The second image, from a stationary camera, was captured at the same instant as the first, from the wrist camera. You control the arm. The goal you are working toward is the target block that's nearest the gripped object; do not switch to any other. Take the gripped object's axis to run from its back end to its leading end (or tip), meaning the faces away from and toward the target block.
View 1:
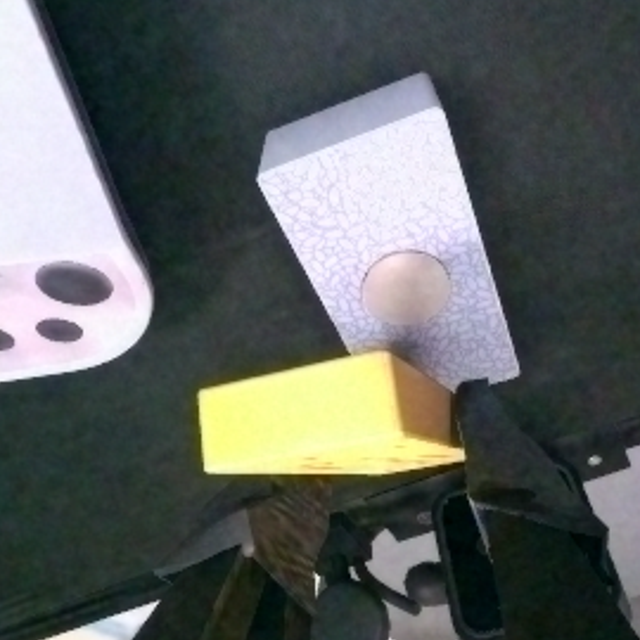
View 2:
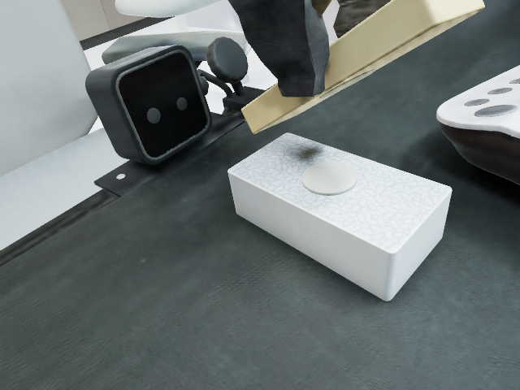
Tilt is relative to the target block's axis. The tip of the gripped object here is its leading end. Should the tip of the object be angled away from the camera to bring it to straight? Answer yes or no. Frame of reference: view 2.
yes

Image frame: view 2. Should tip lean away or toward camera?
away

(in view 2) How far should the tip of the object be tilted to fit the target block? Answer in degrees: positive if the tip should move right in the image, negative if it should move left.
-24°

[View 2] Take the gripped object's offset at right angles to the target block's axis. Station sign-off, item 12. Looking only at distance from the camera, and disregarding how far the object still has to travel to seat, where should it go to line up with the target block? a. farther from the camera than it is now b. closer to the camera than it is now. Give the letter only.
b

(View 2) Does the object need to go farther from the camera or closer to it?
Closer to the camera, by 5.5 mm.

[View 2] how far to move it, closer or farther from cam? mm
closer, 5.5 mm

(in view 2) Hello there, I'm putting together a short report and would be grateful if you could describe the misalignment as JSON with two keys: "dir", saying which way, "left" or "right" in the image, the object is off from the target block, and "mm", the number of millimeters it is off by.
{"dir": "right", "mm": 6.0}

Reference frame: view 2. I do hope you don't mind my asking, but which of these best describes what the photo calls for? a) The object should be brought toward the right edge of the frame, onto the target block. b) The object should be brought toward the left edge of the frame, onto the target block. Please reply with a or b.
b
